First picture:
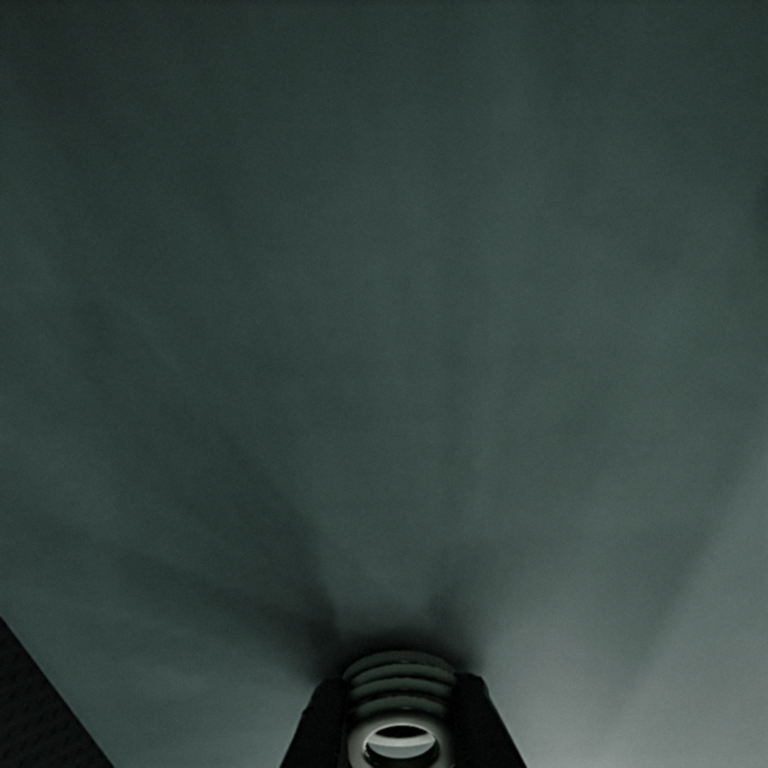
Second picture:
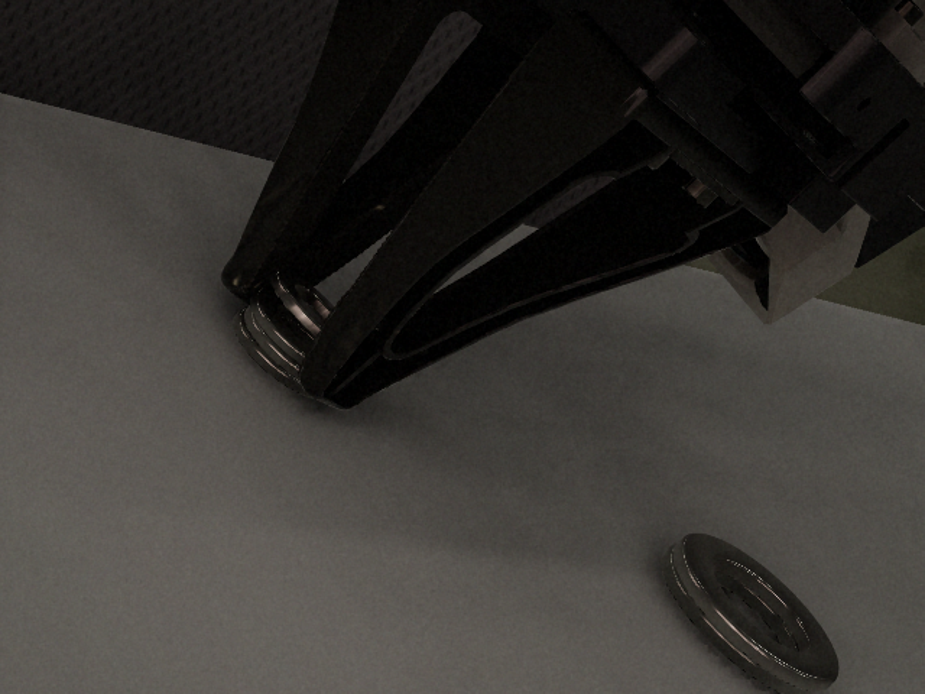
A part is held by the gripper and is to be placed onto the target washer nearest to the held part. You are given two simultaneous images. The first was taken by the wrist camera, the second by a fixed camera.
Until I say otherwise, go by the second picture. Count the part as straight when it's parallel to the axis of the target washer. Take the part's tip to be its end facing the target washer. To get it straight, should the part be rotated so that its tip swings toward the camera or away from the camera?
Away from the camera
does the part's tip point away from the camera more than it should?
no
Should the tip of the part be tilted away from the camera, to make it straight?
Yes
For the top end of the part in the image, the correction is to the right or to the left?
left
